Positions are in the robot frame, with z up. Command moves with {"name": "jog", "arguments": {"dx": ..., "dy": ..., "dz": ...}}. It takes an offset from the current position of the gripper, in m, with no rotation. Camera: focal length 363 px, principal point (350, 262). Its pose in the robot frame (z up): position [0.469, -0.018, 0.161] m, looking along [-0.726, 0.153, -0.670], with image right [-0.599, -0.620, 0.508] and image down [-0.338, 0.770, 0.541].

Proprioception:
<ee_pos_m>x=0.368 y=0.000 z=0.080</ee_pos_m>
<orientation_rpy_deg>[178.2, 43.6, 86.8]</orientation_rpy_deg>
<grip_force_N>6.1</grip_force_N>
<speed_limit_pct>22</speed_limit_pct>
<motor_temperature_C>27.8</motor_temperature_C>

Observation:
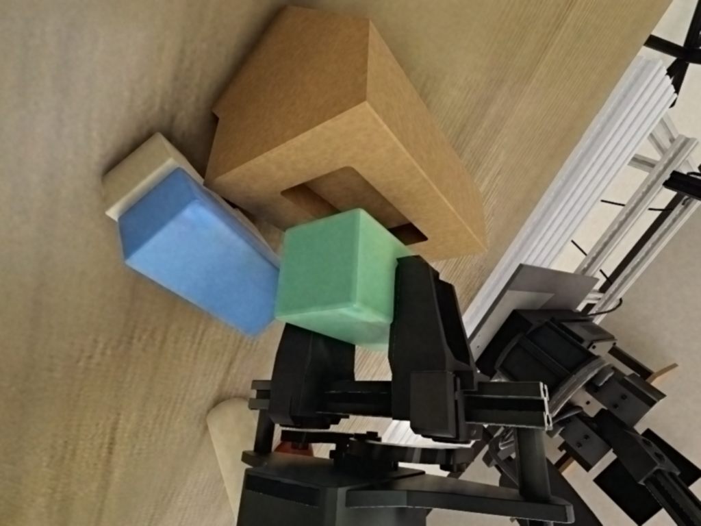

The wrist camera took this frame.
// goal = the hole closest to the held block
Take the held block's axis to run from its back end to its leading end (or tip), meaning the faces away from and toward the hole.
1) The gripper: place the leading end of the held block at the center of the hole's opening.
{"name": "jog", "arguments": {"dx": 0.000, "dy": -0.007, "dz": -0.014}}

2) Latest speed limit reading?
22%
